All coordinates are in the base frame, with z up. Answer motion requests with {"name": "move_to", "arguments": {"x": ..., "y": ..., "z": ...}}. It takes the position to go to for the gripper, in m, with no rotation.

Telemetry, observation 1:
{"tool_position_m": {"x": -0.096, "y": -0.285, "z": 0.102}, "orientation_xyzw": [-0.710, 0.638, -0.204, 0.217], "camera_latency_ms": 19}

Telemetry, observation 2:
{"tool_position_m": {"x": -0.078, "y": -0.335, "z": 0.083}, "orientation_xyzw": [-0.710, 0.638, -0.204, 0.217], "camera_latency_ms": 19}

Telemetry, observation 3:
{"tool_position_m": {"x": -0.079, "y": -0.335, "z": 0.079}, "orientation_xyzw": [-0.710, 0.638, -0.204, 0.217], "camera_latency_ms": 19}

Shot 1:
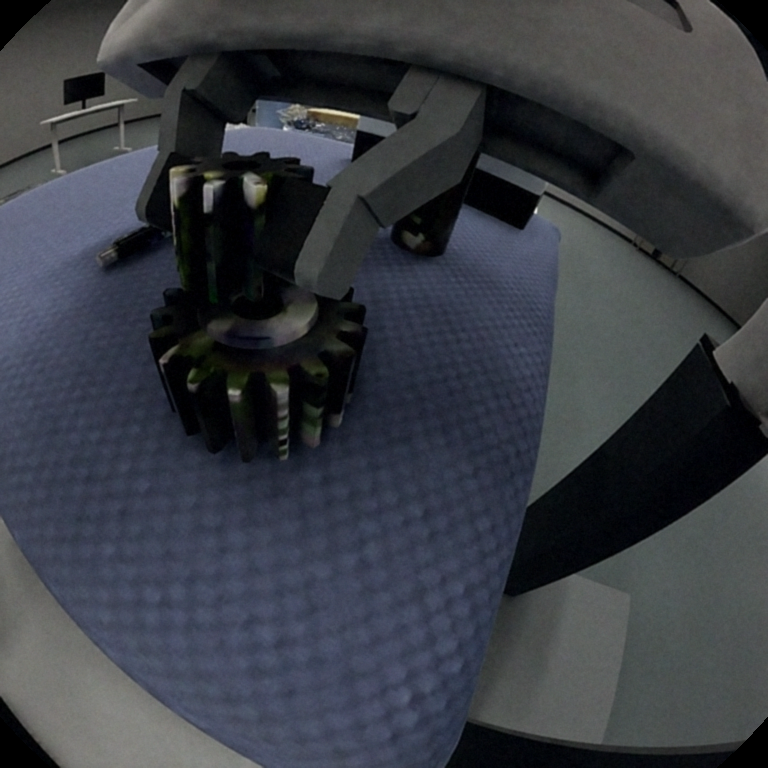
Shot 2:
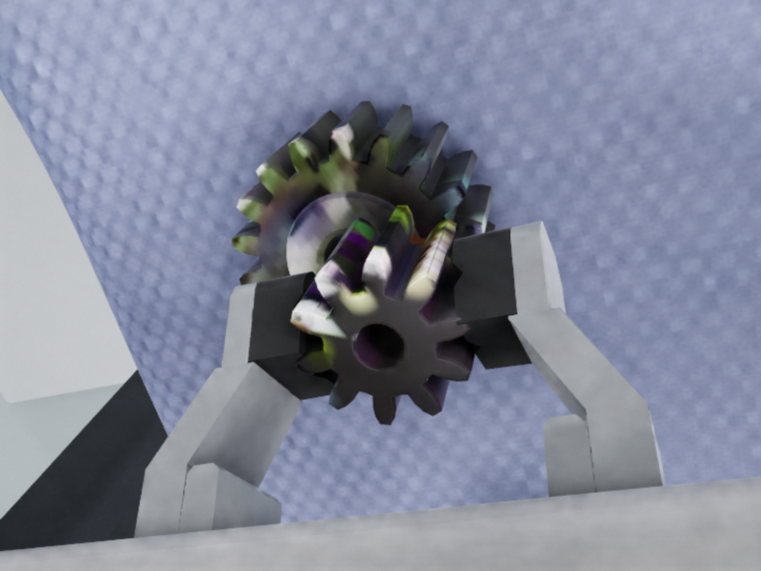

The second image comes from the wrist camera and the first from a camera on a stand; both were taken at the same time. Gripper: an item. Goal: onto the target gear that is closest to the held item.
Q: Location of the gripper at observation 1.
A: {"x": -0.096, "y": -0.285, "z": 0.102}
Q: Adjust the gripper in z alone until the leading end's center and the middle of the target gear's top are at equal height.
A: {"name": "move_to", "arguments": {"x": -0.079, "y": -0.335, "z": 0.076}}
